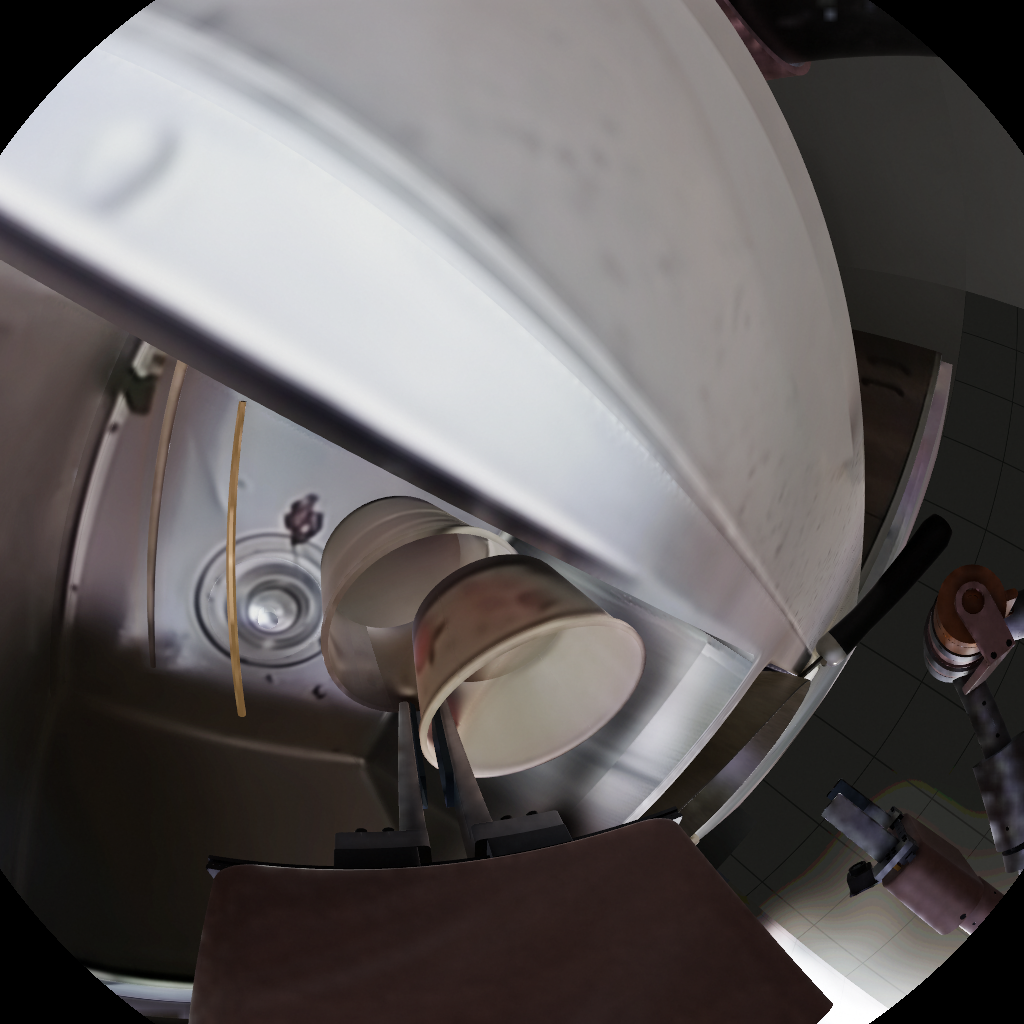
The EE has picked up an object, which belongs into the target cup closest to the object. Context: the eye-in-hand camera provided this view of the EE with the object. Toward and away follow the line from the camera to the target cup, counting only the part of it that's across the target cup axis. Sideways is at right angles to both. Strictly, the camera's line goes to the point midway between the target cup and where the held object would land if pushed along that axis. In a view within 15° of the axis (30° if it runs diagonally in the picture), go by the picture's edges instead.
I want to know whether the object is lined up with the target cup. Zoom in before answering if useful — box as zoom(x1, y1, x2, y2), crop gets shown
zoom(180, 390, 600, 810)
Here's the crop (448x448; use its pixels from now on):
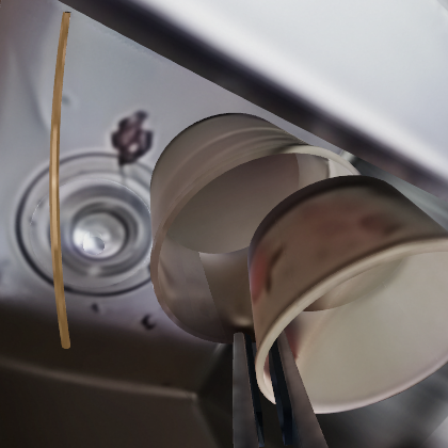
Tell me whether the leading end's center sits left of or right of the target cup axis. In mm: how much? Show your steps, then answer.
Leading end at (332, 247), target cup at (273, 258)
Gap along the axis ≈ 12.6 mm
Pushed straight in, it lands at (321, 234)
Its miss has a component of 53.1 px right
Scale that way ≈ 1.85 px/mm
Offset = 53.1 / 1.85 = 28.7 mm
Final answer: right, 28.7 mm
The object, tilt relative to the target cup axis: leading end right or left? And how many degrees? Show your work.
Leading end at (332, 247)
50 mm back along its center line: (371, 318)
If it were straight, that would be at (387, 308)
The difference has a component of 18.4 px left
At about 2.2 px/mm, that's 18.4 / 2.2 = 8.4 mm
Its back end leans asin(8.4 / 50) = 10° that way, so its leading end points right
Final answer: right, 10°
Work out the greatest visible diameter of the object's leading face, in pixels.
173 px
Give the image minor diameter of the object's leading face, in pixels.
118 px
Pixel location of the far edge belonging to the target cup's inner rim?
(319, 311)
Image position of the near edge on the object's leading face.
(295, 191)
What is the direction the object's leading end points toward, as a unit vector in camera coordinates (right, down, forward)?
[-0.38, -0.46, 0.80]
